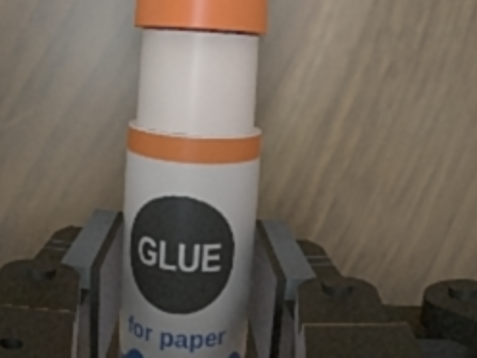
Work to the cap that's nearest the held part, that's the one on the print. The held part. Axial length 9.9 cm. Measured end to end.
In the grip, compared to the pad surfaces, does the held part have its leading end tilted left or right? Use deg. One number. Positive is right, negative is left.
0
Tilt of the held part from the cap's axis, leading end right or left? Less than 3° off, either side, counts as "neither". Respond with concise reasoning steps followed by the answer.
Leading end at (200, 33)
50 mm back along its center line: (187, 257)
If it were straight, that would be at (188, 257)
The difference has a component of 1.6 px left
At about 4.66 px/mm, that's 1.6 / 4.66 = 0.3 mm
Its back end leans asin(0.3 / 50) = 0° that way
=> neither
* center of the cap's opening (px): (200, 31)
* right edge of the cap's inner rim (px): (260, 33)
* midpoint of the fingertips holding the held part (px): (187, 267)
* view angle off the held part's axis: 88°
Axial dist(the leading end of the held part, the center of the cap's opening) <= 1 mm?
yes
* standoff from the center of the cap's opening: 0.6 mm
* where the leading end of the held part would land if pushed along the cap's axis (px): (200, 31)
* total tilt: 0°
